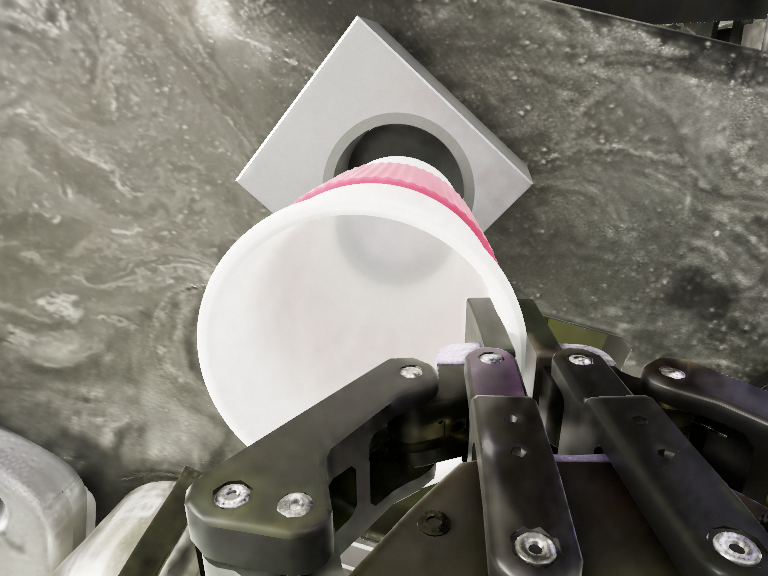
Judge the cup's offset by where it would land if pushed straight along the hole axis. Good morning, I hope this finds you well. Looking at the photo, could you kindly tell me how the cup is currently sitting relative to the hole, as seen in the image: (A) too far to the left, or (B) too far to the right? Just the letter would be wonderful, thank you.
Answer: B
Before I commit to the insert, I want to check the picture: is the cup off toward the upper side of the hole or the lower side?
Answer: It's off toward the lower side in the picture.
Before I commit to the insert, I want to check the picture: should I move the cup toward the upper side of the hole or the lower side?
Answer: Move it toward the upper side in the picture.
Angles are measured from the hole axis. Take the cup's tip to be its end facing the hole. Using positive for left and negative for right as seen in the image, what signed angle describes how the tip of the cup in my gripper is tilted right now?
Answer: 5°
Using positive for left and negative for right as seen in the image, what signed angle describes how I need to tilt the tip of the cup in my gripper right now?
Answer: -5°
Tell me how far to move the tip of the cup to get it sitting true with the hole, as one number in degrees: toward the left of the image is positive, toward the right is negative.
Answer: -5°
